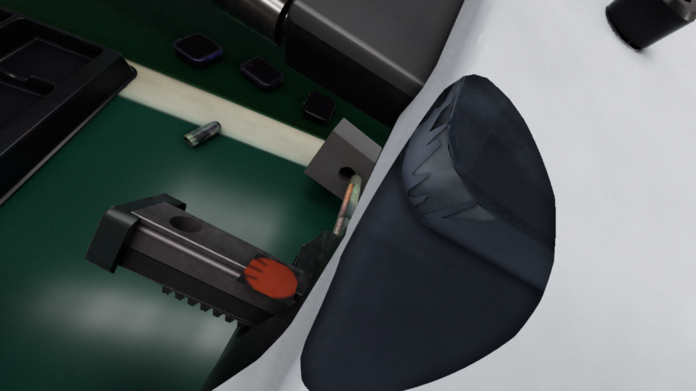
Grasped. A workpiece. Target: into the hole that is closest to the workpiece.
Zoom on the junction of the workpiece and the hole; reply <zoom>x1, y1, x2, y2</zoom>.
<zoom>310, 130, 410, 230</zoom>
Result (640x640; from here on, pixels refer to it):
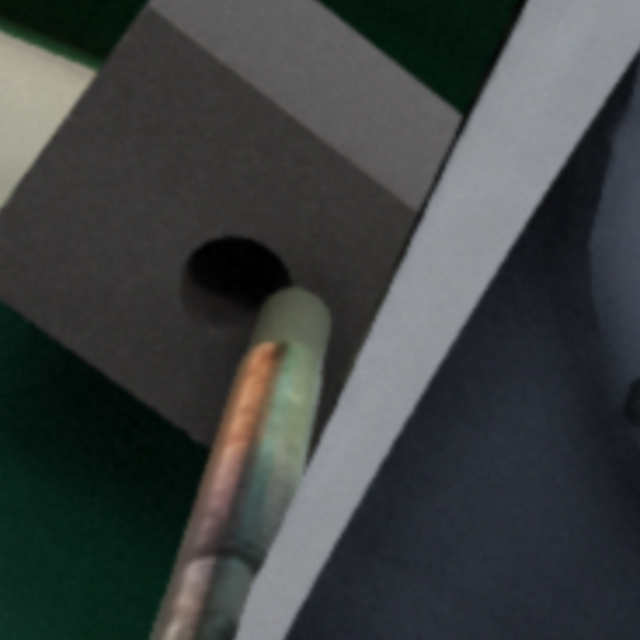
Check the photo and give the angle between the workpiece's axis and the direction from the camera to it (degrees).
26°
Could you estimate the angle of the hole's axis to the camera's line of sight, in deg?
25°
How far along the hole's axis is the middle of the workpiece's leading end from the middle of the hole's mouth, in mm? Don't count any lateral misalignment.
3.6 mm
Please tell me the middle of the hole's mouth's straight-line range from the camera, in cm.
21.3 cm
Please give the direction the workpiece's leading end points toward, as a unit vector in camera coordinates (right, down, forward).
[0.14, -0.49, 0.86]
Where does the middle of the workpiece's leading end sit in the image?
[295, 316]
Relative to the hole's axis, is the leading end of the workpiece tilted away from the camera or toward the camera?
Toward
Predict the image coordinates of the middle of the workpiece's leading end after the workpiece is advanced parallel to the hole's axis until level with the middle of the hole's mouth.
[298, 306]
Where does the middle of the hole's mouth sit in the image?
[235, 290]
